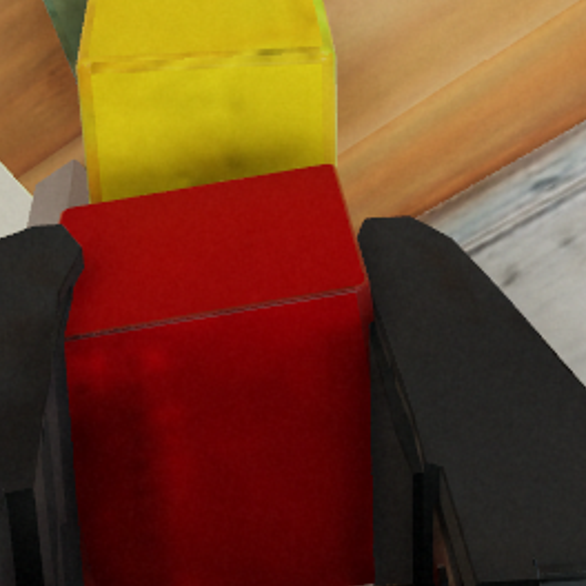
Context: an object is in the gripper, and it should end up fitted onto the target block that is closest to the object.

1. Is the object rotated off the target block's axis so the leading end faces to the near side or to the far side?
far side

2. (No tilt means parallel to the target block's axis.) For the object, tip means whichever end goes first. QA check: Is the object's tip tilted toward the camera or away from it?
The tip is tilted 10.9° away from the camera.

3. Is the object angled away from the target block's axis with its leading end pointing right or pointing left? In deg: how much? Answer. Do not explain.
0.0°

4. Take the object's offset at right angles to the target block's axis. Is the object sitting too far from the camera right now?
Yes

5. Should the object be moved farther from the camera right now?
No

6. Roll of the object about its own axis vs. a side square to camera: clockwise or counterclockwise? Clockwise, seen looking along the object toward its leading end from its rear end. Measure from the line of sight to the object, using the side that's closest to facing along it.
counterclockwise

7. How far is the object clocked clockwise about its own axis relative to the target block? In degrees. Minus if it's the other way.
-7.4
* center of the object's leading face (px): (220, 304)
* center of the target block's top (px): (211, 171)
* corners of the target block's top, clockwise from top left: (74, 63), (338, 51), (339, 271), (94, 282)
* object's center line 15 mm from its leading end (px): (222, 378)
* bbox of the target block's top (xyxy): [74, 51, 339, 282]
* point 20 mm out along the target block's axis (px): (214, 280)
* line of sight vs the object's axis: 27.0°
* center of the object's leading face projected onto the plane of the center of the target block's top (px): (218, 239)
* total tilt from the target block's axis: 10.9°
